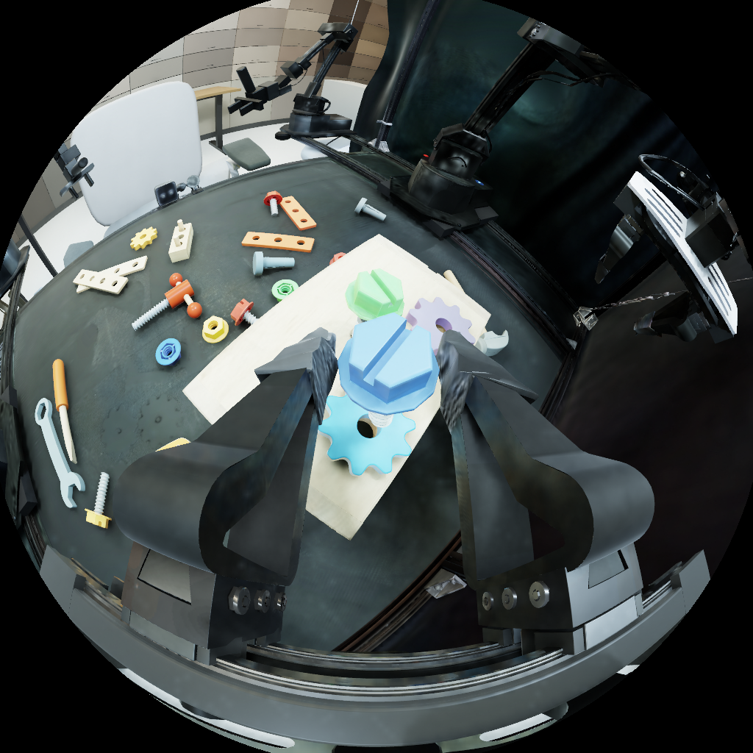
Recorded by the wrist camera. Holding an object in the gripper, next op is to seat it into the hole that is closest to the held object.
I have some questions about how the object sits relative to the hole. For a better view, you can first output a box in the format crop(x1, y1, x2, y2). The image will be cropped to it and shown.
crop(330, 350, 450, 470)
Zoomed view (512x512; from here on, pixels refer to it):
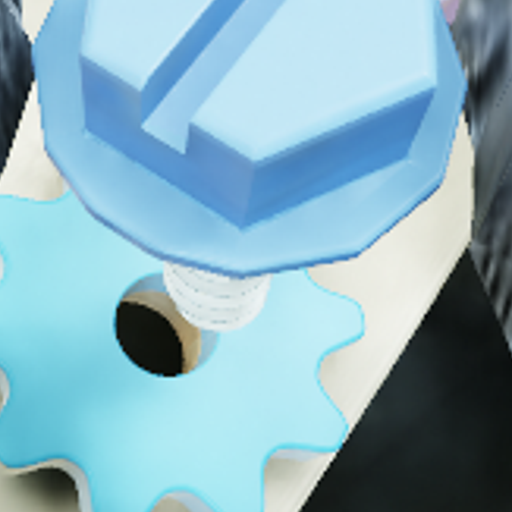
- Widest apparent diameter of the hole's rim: 106 px
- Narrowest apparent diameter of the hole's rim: 99 px
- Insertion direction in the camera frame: [-0.25, 0.40, 0.88]
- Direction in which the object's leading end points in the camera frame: [-0.05, 0.49, 0.87]
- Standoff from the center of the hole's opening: 0.0143 m
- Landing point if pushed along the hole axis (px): (188,317)
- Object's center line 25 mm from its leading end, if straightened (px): (290,219)
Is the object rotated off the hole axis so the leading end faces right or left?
Right
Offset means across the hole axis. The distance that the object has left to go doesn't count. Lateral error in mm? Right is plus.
2.7 mm
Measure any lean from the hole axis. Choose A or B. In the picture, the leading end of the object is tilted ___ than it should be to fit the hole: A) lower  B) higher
A
